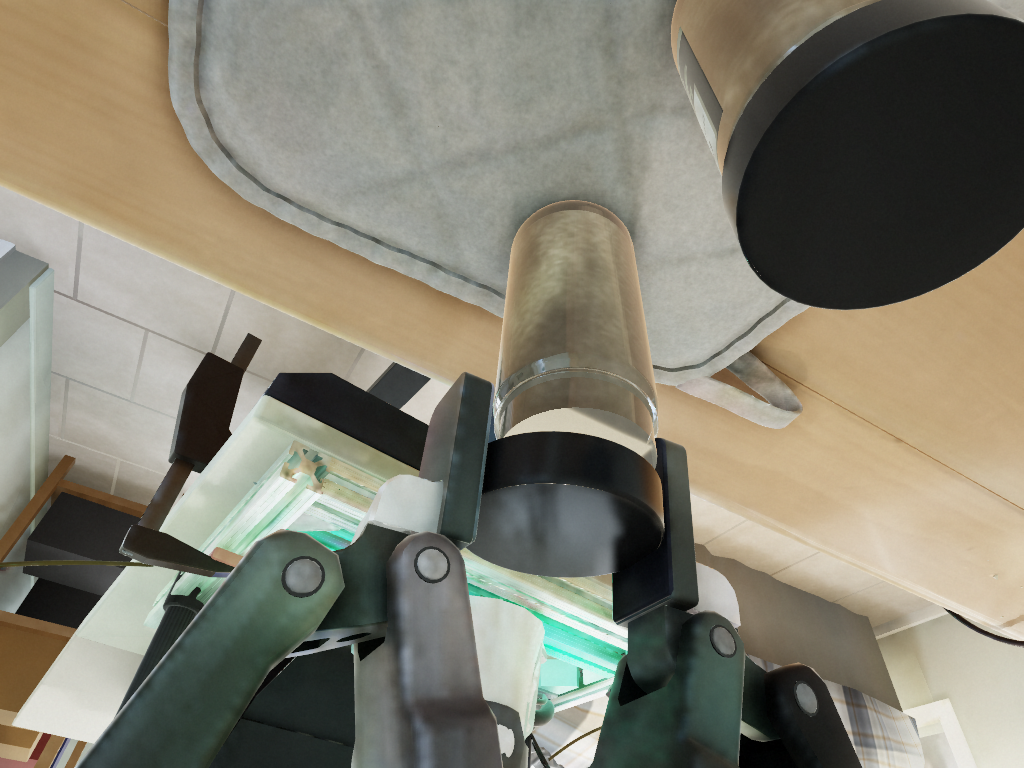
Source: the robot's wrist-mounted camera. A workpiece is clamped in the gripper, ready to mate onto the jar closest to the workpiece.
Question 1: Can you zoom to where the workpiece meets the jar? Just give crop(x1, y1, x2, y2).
crop(350, 350, 660, 660)
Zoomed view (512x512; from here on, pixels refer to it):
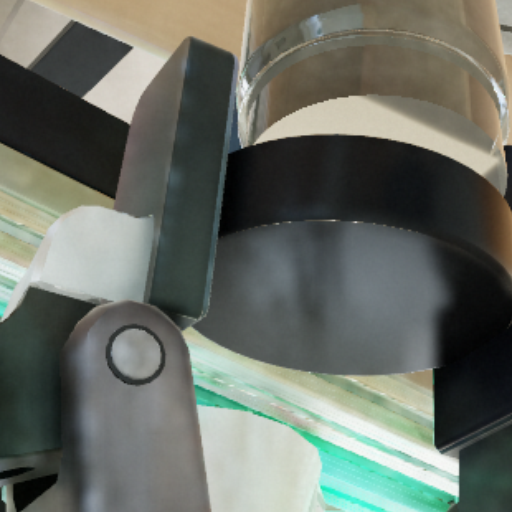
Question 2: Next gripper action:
Swing the workpiece's rear end 5.9° toward the camera, pivoting on its leading end. Shift the workpiece 4.0 mm right. Then guide it straight on.
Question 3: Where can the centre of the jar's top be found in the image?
[373, 185]
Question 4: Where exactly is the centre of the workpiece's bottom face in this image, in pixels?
[343, 229]
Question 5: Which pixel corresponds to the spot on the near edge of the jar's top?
[374, 94]
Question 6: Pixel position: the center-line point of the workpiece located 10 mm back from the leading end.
[340, 301]
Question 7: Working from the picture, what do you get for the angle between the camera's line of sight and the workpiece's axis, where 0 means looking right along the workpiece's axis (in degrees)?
59.9
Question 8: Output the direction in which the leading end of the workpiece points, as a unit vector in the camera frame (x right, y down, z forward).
[0.08, -0.77, 0.64]
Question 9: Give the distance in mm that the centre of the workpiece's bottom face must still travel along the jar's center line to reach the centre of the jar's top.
7.9 mm
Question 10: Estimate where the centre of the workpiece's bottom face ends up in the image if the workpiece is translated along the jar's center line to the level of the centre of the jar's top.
[343, 182]
